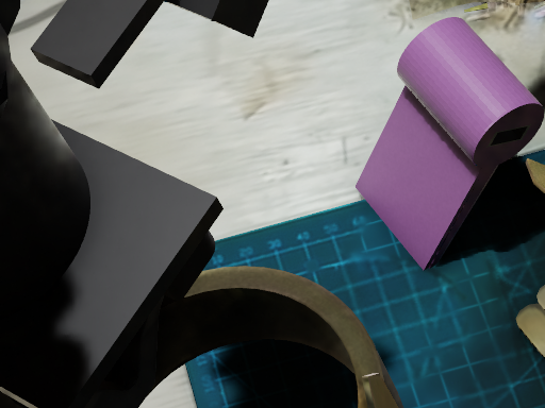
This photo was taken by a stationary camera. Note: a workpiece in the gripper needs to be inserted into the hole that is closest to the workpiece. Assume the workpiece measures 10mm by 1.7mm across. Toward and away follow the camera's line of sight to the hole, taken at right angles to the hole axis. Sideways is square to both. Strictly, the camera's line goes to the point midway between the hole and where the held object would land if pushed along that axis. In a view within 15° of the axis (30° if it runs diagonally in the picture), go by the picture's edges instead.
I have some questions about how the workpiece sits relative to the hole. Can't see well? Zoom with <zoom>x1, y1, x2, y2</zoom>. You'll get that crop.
<zoom>435, 80, 545, 190</zoom>
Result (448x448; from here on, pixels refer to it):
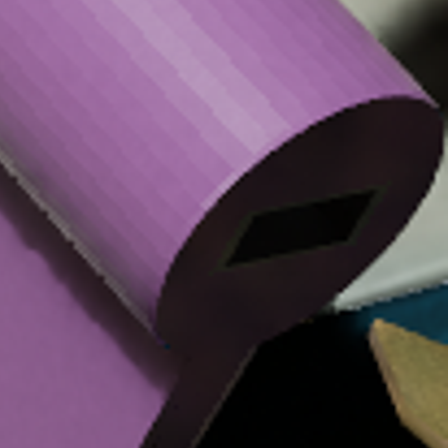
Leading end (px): (373,328)
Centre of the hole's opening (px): (301,228)
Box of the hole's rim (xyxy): [224, 189, 377, 267]
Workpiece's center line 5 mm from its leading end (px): (416,365)
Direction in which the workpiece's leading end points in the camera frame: [-0.59, -0.59, 0.54]
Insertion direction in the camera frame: [-0.54, -0.69, 0.48]
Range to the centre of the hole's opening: 62.0 cm
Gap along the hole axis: 10 mm
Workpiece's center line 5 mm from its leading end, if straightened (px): (412,371)
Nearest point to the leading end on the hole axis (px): (377,312)
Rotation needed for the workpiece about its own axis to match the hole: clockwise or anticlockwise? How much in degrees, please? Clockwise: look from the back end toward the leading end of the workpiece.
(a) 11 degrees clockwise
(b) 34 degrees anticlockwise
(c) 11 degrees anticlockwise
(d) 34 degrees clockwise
a
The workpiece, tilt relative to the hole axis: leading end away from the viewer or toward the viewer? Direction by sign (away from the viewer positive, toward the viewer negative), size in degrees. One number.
+3
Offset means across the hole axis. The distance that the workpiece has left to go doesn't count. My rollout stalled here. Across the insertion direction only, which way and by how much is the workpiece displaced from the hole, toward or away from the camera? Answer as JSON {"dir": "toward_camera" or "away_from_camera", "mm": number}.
{"dir": "away_from_camera", "mm": 2}
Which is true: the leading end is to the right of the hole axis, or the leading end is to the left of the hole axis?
Left
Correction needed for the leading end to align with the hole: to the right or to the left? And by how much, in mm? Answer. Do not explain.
Right, 1 mm
